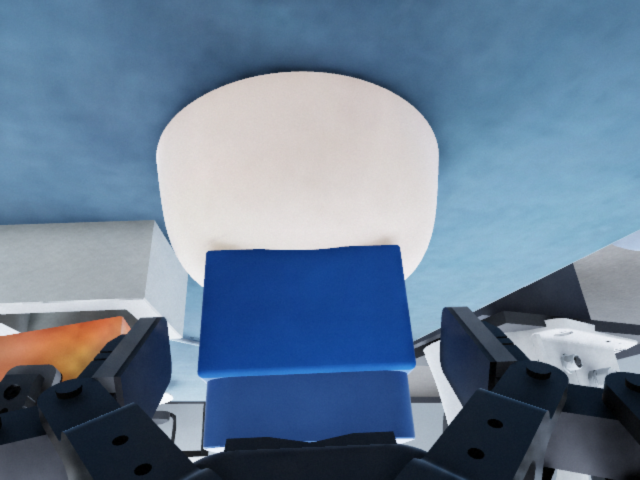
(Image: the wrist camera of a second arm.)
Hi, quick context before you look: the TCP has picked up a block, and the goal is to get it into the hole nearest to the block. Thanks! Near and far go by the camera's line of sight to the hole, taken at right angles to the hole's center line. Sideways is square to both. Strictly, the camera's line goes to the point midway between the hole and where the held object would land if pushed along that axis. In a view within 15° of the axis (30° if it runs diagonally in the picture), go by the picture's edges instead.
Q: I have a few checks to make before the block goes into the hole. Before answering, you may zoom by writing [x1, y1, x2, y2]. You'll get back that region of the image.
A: [0, 200, 280, 480]
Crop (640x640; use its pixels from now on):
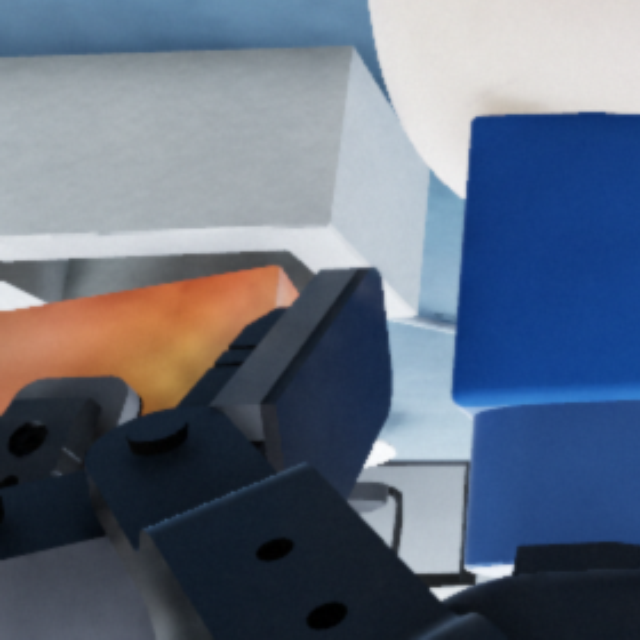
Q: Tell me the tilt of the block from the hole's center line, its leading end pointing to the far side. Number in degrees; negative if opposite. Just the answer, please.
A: 15
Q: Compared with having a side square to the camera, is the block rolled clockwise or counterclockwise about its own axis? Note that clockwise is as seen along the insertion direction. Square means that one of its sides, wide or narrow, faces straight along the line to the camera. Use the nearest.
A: counterclockwise
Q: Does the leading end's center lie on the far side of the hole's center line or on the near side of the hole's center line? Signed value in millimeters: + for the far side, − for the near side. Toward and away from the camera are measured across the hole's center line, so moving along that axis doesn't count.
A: 0
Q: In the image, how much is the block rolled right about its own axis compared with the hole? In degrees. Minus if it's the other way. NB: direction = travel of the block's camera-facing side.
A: 0
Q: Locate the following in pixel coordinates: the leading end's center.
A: (159,324)
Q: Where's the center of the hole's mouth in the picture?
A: (165,280)
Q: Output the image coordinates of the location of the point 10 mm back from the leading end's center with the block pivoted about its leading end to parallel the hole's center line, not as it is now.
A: (150,369)
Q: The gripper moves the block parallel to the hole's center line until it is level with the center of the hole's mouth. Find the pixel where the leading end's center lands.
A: (167,281)
